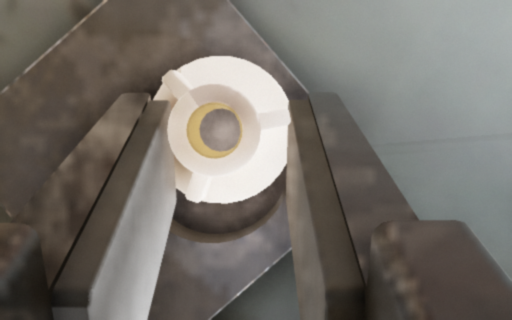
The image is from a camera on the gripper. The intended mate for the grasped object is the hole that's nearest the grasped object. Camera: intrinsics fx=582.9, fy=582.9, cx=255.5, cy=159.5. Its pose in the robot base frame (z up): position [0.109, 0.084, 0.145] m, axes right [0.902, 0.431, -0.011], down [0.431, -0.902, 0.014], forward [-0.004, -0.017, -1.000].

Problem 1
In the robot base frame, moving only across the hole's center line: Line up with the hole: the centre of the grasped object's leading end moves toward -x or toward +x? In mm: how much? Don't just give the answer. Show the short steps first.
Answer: Move to the right ≈ -2.0 mm, along [0.90, 0.43, 0.00]
Move toward the bottom of the picture ≈ 5.5 mm, along [0.43, -0.90, 0.00]
x: -2.0 × 0.9 + 5.5 × 0.43 = 0.6 mm
Answer: +x, 0.6 mm
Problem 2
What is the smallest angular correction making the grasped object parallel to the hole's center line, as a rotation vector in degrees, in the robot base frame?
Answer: [-2, -2, 0]
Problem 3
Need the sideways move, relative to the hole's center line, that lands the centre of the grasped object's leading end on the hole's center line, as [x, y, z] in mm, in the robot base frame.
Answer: [0.6, -5.8, 0.0]
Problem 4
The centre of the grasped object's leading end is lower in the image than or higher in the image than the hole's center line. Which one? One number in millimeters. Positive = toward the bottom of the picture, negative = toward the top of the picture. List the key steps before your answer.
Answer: Leading end at (221, 130), hole at (211, 162)
Gap along the axis ≈ 3.7 mm
Pushed straight in, it lands at (223, 130)
Its miss has a component of 31.9 px toward the top of the picture
Scale that way ≈ 5.83 px/mm
Offset = 31.9 / 5.83 = 5.5 mm
Answer: -5.5
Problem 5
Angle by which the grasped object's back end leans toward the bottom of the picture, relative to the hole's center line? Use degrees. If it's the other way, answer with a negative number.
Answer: 2
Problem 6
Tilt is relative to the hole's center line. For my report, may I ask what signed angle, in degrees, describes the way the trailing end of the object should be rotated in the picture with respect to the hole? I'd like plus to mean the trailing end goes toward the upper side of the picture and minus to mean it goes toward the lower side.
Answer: +2°
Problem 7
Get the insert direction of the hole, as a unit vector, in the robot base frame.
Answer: [0.00, 0.00, -1.00]
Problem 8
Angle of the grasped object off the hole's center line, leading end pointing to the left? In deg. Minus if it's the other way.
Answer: 1
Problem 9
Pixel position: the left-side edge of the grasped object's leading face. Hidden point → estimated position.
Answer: (149, 130)
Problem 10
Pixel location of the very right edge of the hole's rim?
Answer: (292, 162)
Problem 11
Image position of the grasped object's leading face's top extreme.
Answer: (221, 57)
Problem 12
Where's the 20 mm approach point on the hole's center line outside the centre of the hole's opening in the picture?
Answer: (198, 165)
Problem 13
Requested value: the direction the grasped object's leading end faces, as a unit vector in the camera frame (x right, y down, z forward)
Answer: [0.00, -0.06, 1.00]
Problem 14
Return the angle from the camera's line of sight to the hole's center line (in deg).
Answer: 5°
